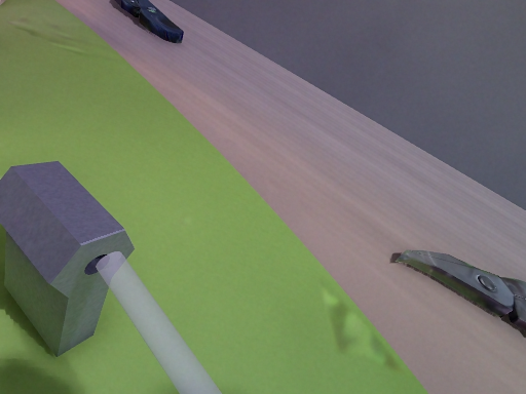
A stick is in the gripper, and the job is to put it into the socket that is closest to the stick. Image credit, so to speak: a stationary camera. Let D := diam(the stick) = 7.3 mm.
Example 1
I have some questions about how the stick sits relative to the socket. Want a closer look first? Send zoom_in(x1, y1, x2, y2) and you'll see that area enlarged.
zoom_in(10, 180, 210, 380)
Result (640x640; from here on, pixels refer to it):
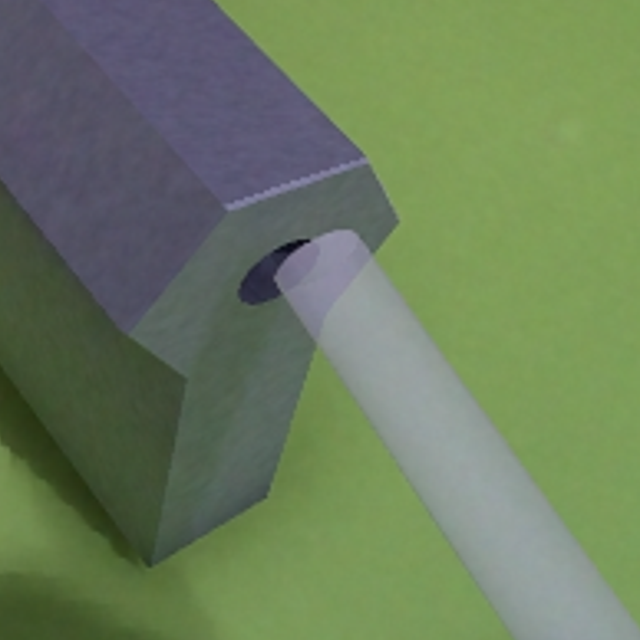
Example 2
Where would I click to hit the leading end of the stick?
(317, 259)
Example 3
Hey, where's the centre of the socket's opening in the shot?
(280, 271)
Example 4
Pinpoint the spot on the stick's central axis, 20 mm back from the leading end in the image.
(443, 440)
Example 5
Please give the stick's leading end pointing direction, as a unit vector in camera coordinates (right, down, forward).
[-0.67, -0.68, 0.31]
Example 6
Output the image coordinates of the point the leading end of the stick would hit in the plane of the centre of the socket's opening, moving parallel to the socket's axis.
(279, 217)
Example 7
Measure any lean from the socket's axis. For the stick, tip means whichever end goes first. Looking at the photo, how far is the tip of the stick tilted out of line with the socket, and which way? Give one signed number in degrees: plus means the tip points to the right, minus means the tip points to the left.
6°
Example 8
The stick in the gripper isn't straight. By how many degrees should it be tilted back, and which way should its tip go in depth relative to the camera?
3°, tip away from the camera
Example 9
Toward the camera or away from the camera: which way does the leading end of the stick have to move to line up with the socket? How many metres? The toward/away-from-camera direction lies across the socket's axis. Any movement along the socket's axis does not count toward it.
Away, 0.0078 m
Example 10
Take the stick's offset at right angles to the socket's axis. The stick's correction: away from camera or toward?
Away from the camera.
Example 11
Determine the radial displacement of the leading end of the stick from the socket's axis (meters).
0.0084 m
